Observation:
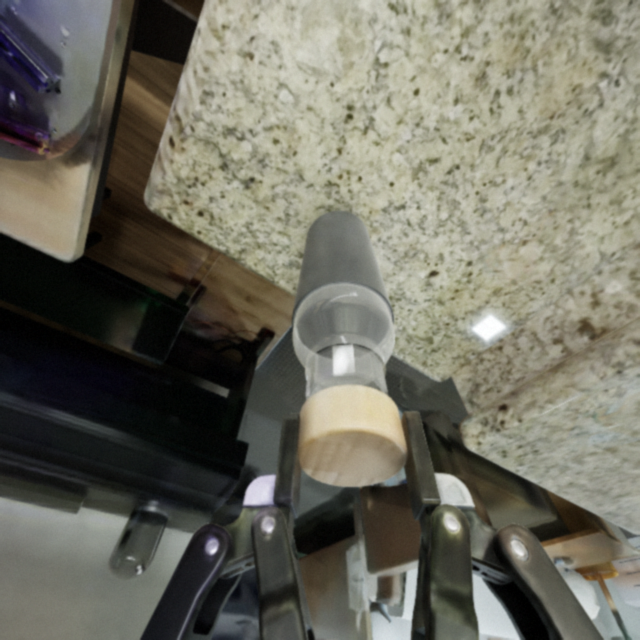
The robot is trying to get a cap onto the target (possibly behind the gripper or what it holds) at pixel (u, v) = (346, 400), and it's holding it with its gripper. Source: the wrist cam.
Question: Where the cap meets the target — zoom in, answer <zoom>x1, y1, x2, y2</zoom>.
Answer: <zoom>260, 310, 440, 490</zoom>
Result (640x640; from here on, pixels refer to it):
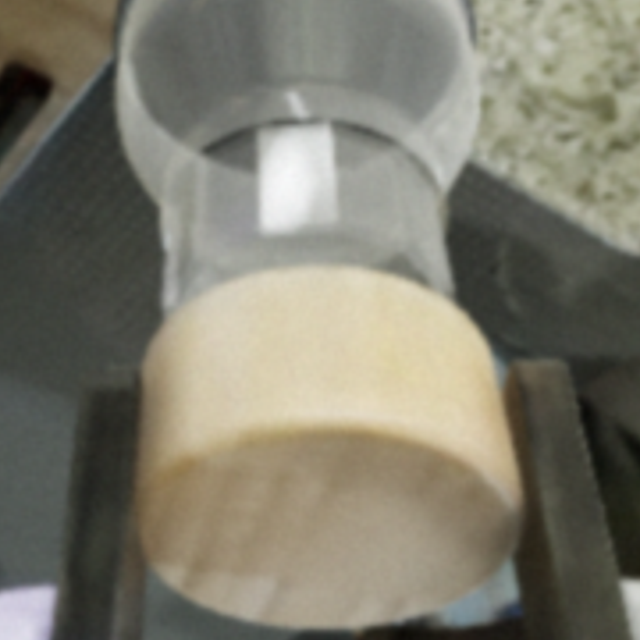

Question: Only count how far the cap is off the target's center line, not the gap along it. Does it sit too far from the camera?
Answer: Yes.

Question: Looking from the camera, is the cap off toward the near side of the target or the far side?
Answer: Far side

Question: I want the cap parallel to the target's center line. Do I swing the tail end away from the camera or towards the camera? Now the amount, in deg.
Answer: Away, 1 degree
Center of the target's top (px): [308, 322]
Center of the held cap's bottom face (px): [315, 380]
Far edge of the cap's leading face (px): [320, 478]
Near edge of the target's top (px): [302, 220]
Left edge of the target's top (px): [162, 328]
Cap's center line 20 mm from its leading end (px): [324, 515]
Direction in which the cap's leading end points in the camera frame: [0.02, -0.58, 0.81]
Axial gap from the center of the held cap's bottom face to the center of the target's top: 8.1 mm
